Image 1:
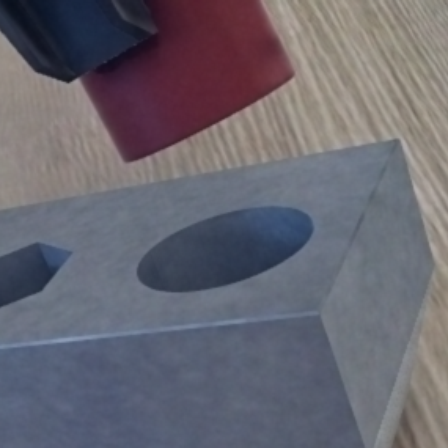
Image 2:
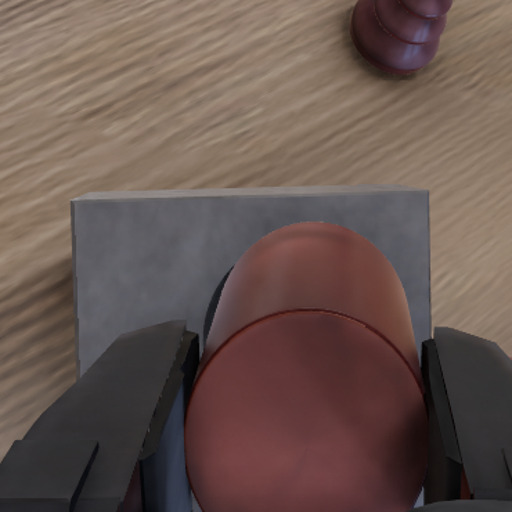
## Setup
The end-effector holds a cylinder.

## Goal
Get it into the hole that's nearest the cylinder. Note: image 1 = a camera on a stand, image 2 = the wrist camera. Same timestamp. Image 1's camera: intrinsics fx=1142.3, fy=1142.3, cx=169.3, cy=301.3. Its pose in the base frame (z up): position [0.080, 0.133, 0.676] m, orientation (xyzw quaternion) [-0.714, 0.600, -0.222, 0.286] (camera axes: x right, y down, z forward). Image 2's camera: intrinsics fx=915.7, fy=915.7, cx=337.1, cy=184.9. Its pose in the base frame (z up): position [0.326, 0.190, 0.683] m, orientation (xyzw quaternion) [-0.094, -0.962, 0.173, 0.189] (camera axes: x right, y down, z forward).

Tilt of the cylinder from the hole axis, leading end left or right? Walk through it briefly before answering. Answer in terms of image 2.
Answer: Leading end at (313, 328)
30 mm back along its center line: (311, 409)
If it were straight, that would be at (337, 367)
The difference has a component of 25.1 px left
At about 6.51 px/mm, that's 25.1 / 6.51 = 3.9 mm
Its rear end leans asin(3.9 / 30) = 7° that way, so its leading end points right
Answer: Right
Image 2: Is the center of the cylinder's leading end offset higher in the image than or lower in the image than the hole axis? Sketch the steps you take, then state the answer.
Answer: Leading end at (313, 328), hole at (287, 339)
Gap along the axis ≈ 30.9 mm
Pushed straight in, it lands at (295, 300)
Its miss has a component of 38.6 px up in the image
Scale that way ≈ 4.56 px/mm
Offset = 38.6 / 4.56 = 8.5 mm
Answer: Higher
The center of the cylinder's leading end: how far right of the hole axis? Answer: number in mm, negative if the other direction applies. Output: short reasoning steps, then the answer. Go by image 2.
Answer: Leading end at (313, 328), hole at (287, 339)
Gap along the axis ≈ 30.9 mm
Pushed straight in, it lands at (295, 300)
Its miss has a component of 8.0 px right
Scale that way ≈ 4.58 px/mm
Offset = 8.0 / 4.58 = 1.7 mm
Answer: 1.7
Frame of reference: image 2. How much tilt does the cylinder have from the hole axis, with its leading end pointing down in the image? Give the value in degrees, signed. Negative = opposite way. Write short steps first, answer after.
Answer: Leading end at (313, 328)
30 mm back along its center line: (311, 409)
If it were straight, that would be at (337, 367)
The difference has a component of 42.7 px down in the image
At about 6.5 px/mm, that's 42.7 / 6.5 = 6.6 mm
Its rear end leans asin(6.6 / 30) = 13° that way, so its leading end points up in the image
Answer: -13
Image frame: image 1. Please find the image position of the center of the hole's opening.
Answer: (223, 247)
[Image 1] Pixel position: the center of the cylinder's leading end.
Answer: (209, 120)
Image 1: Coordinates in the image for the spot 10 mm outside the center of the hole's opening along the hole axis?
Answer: (208, 208)
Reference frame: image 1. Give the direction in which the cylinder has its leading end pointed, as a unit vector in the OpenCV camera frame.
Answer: [0.47, 0.86, 0.22]
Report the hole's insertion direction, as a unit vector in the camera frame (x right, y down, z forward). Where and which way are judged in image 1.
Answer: [0.34, 0.83, 0.44]
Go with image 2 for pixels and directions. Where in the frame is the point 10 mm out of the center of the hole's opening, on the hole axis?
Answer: (292, 349)
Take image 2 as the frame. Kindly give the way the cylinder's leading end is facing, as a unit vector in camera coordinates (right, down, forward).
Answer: [-0.02, -0.26, 0.97]
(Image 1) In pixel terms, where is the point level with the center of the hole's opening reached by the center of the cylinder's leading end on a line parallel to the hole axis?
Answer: (254, 247)
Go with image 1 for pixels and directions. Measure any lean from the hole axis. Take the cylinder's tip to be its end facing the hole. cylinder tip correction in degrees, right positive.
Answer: -8
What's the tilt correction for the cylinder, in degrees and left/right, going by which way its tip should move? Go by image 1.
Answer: 8° left
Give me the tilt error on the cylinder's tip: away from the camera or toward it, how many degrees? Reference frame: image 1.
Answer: Toward the camera, 13°
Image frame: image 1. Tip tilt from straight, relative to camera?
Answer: 13° toward the camera.
